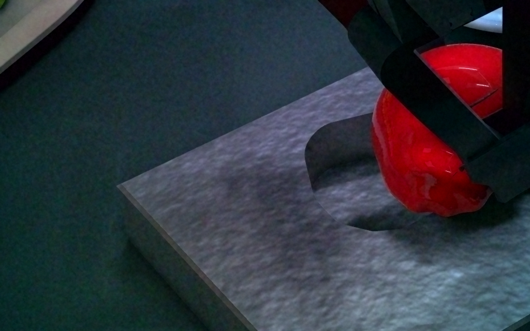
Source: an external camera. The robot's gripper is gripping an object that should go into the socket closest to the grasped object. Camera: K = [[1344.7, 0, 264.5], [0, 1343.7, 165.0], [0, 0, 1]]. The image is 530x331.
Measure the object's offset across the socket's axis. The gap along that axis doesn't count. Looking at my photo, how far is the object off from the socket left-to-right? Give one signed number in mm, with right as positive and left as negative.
+20 mm
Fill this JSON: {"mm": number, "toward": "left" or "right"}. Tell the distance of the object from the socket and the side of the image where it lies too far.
{"mm": 20, "toward": "right"}
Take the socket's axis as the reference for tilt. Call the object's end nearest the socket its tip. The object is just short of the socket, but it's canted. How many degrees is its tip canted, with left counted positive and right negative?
-7°
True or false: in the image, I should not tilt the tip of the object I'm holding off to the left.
False
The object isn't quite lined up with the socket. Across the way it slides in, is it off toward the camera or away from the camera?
toward
